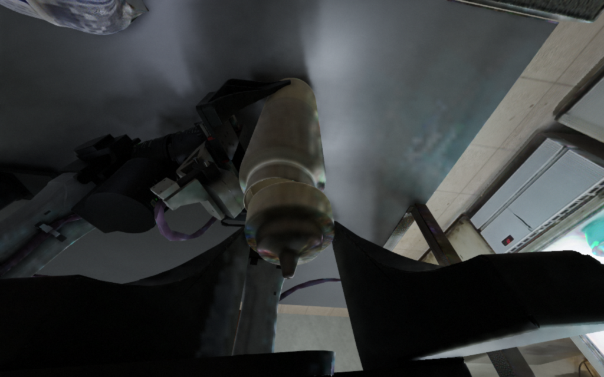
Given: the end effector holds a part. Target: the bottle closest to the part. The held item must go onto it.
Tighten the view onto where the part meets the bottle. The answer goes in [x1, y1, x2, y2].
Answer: [220, 180, 370, 330]
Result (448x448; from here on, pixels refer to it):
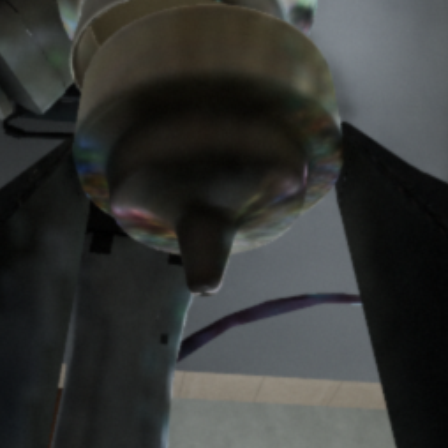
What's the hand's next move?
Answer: Swing the part's back end 3° left, pivoting on its leading end. Shift the part 7.6 mm left and 1.6 mm toward the camera. Then slide it straight on.
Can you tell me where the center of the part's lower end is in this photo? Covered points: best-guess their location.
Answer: (209, 97)
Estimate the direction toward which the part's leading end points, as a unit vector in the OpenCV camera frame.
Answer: [-0.05, -0.66, 0.75]
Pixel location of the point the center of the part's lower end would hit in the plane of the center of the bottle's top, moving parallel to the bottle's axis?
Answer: (210, 83)
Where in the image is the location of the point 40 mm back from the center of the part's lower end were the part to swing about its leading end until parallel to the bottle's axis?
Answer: (199, 252)
